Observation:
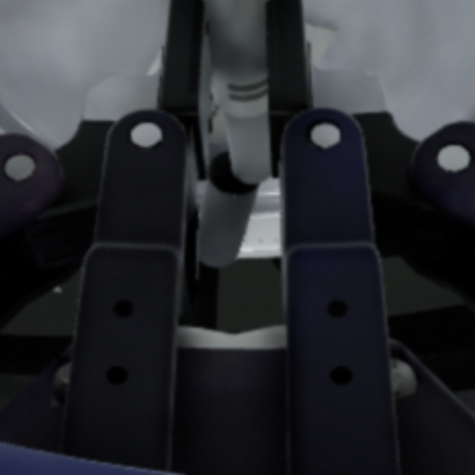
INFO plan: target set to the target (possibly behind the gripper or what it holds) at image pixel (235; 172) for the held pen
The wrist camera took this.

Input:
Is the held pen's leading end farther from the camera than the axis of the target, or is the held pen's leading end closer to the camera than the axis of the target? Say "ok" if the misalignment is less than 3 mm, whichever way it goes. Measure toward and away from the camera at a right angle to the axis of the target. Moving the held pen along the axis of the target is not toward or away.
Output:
closer

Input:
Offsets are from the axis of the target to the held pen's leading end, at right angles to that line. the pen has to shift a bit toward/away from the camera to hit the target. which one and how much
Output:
away, 5.2 mm

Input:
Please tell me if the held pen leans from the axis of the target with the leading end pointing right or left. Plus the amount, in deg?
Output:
9° right

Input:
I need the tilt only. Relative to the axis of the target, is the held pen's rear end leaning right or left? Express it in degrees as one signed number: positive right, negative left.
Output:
-9

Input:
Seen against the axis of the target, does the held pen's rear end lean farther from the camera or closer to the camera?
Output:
closer

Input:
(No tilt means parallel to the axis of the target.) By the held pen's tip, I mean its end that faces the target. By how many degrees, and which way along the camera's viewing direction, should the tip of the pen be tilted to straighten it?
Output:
8° toward the camera

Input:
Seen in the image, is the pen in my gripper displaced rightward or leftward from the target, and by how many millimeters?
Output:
Rightward, 4.1 mm

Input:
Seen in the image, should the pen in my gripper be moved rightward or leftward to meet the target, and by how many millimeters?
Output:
Leftward, 4.1 mm

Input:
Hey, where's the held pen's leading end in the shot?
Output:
[253, 164]

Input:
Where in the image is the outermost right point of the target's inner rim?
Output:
[261, 178]

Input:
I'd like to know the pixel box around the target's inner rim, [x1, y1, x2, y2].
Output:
[208, 151, 261, 194]

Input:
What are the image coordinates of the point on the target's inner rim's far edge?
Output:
[240, 151]

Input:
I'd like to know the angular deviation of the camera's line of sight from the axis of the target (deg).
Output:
33

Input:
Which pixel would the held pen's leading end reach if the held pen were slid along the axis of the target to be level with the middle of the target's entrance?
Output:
[246, 192]

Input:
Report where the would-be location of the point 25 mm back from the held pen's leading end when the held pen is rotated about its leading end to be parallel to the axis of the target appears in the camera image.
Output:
[269, 106]

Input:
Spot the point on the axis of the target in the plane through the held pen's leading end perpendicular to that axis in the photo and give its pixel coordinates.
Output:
[241, 144]
